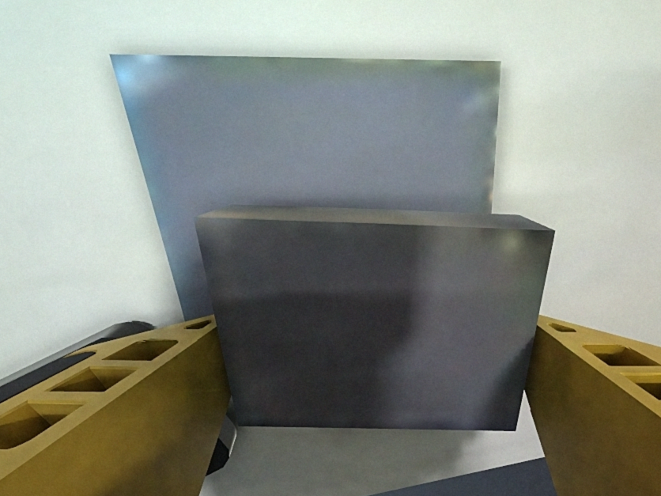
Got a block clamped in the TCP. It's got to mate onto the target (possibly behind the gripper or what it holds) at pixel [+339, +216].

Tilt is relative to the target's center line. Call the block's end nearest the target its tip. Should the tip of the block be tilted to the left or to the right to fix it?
The tip should be tilted to the left.
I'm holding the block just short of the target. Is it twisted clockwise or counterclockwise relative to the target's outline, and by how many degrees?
Clockwise, 3 degrees.
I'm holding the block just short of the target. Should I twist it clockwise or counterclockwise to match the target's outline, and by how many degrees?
Counterclockwise, 3 degrees.
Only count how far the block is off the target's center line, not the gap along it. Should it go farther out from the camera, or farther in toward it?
Farther in toward the camera, 31.5 mm.
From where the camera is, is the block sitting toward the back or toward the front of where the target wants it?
back
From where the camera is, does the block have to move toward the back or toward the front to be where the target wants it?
front
